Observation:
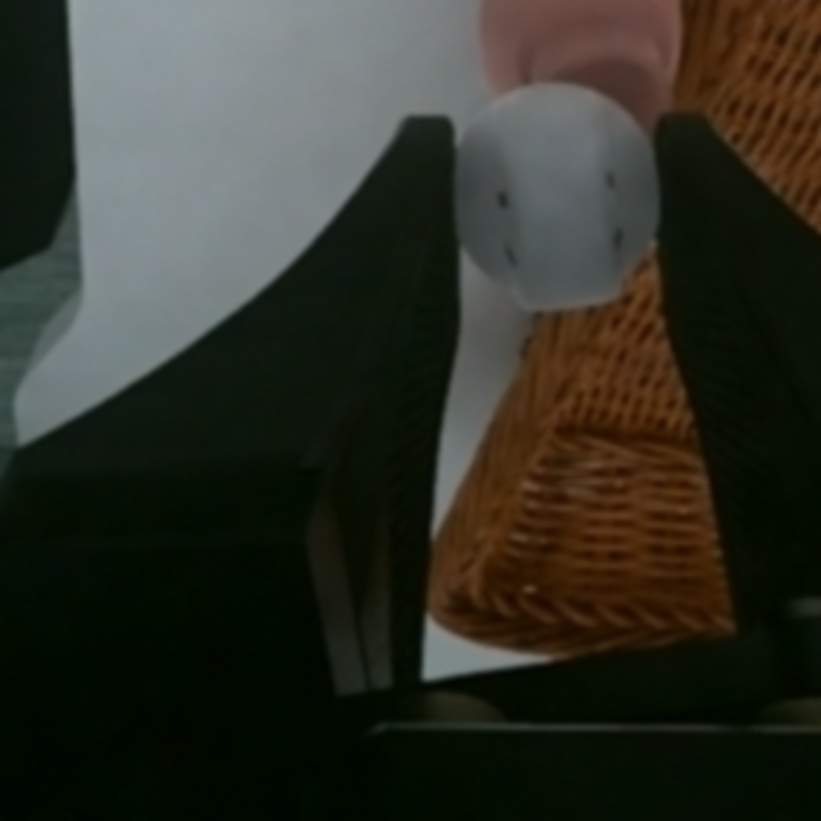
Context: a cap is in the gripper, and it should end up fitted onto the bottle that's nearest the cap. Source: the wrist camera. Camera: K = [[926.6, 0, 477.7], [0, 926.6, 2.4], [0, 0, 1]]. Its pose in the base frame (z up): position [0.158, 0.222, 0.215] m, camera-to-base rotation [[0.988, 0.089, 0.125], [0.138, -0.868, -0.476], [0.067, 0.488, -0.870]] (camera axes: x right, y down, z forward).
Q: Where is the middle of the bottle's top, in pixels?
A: [606, 105]
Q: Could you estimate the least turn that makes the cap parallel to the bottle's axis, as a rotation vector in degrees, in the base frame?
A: [23, 8, 0]
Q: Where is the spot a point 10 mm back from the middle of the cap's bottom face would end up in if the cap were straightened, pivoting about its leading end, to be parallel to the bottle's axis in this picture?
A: [563, 236]
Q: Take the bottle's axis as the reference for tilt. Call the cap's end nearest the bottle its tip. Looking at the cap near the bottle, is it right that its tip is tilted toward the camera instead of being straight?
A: No
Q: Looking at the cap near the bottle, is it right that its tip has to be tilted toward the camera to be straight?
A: Yes
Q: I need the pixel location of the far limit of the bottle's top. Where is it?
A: [618, 157]
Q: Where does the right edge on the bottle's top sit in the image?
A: [672, 89]
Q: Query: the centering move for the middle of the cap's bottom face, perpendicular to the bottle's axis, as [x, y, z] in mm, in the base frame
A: [7.5, 7.7, 0.0]
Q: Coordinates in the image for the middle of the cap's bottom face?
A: [552, 184]
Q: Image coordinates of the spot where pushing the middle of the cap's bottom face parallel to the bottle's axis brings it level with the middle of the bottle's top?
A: [544, 145]
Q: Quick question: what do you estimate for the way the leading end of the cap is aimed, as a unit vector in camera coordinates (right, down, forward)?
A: [0.01, -0.09, 1.00]
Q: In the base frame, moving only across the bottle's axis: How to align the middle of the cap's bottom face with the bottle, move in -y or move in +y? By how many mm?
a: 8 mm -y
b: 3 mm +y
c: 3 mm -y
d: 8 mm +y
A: d
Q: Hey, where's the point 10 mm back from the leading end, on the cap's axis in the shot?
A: [557, 207]
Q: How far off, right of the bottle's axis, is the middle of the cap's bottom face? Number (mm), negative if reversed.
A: -10
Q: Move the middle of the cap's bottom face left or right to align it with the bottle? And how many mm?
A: 10 mm right
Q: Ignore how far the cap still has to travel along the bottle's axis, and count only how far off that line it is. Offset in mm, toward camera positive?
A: -4 mm
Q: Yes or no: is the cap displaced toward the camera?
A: No
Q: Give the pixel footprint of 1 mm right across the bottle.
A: 7.1
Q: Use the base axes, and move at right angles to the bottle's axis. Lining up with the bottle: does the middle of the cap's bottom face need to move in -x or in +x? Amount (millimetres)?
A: 8 mm +x
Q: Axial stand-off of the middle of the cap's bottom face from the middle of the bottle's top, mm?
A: 8 mm
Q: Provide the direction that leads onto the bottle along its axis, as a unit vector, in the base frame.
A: [0.00, 0.00, -1.00]
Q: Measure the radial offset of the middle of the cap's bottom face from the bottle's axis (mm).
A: 11
